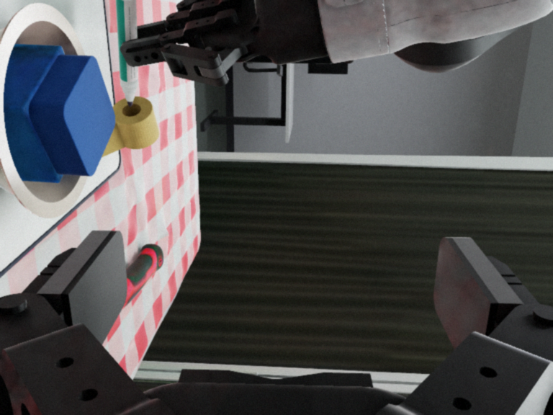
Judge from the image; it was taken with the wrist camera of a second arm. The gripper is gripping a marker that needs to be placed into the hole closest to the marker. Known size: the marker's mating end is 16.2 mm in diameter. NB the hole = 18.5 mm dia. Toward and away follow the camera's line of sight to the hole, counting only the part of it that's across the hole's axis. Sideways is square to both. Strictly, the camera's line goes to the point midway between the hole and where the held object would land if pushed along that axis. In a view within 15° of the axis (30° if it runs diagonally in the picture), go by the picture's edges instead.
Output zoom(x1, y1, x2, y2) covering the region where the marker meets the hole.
zoom(70, 40, 170, 140)
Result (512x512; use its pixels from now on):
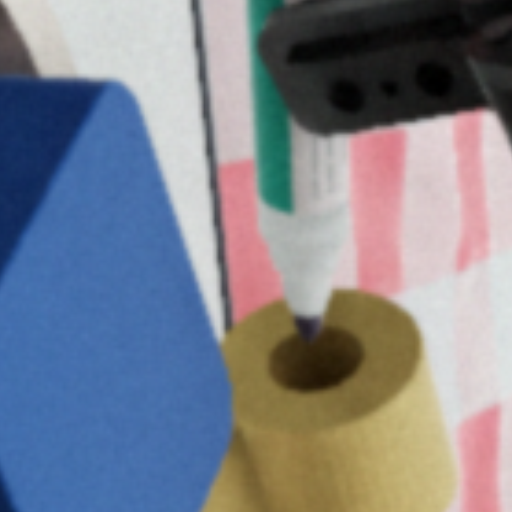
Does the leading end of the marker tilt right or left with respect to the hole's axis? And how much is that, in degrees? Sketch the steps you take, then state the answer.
Leading end at (308, 341)
30 mm back along its center line: (303, 213)
If it were straight, that would be at (268, 214)
The difference has a component of 33.7 px right
At about 5.61 px/mm, that's 33.7 / 5.61 = 6.0 mm
Its tail end leans asin(6.0 / 30) = 12° that way, so its leading end points left
Final answer: Left, 12°
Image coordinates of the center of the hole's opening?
(315, 358)
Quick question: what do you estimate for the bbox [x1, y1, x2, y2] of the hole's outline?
[267, 326, 363, 391]
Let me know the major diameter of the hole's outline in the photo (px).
98 px
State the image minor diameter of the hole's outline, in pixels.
63 px
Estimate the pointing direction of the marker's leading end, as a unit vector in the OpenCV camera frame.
[-0.18, 0.63, 0.76]
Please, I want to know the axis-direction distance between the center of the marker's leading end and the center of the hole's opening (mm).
4.8 mm
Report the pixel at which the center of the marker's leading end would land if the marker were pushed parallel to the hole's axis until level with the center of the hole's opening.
(314, 360)
